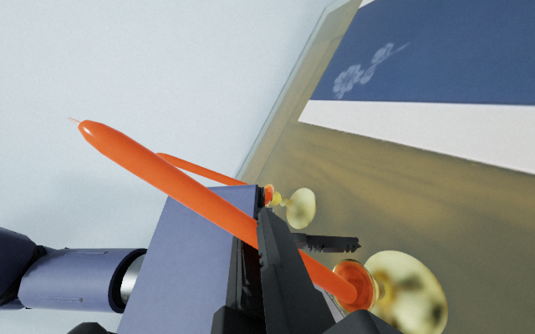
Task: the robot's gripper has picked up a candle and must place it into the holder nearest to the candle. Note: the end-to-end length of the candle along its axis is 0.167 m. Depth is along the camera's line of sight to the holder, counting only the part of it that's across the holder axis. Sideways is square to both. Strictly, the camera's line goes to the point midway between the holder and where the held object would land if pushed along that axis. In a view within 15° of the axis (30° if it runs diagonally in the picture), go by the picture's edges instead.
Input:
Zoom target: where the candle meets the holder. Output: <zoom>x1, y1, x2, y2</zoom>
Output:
<zoom>280, 194, 420, 334</zoom>
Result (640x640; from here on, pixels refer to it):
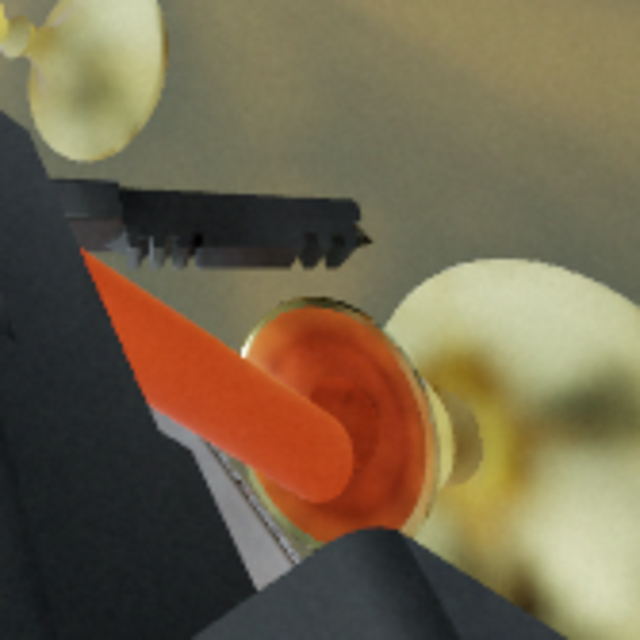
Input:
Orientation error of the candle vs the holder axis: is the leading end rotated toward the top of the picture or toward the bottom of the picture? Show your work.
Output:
Leading end at (318, 456)
30 mm back along its center line: (189, 375)
If it were straight, that would be at (174, 444)
The difference has a component of 70.7 px toward the top of the picture
At about 9.09 px/mm, that's 70.7 / 9.09 = 7.8 mm
Its rear end leans asin(7.8 / 30) = 15° that way, so its leading end points toward the bottom of the picture
Final answer: Down
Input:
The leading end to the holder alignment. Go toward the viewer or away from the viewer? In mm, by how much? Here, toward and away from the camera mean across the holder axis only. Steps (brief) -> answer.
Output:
Leading end at (318, 456), holder at (322, 419)
Gap along the axis ≈ 10.6 mm
Pushed straight in, it lands at (361, 460)
Its miss has a component of 34.2 px toward the viewer
Scale that way ≈ 6.06 px/mm
Offset = 34.2 / 6.06 = 5.6 mm
Final answer: Away, 5.6 mm
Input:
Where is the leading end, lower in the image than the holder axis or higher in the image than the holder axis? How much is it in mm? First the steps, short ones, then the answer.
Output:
Leading end at (318, 456), holder at (322, 419)
Gap along the axis ≈ 10.6 mm
Pushed straight in, it lands at (361, 460)
Its miss has a component of 37.4 px toward the bottom of the picture
Scale that way ≈ 7.83 px/mm
Offset = 37.4 / 7.83 = 4.8 mm
Final answer: Lower, 4.8 mm
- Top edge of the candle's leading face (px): (318, 411)
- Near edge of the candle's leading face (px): (357, 462)
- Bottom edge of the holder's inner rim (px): (337, 542)
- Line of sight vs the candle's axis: 33°
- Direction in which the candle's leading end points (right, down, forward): [0.71, 0.60, 0.36]
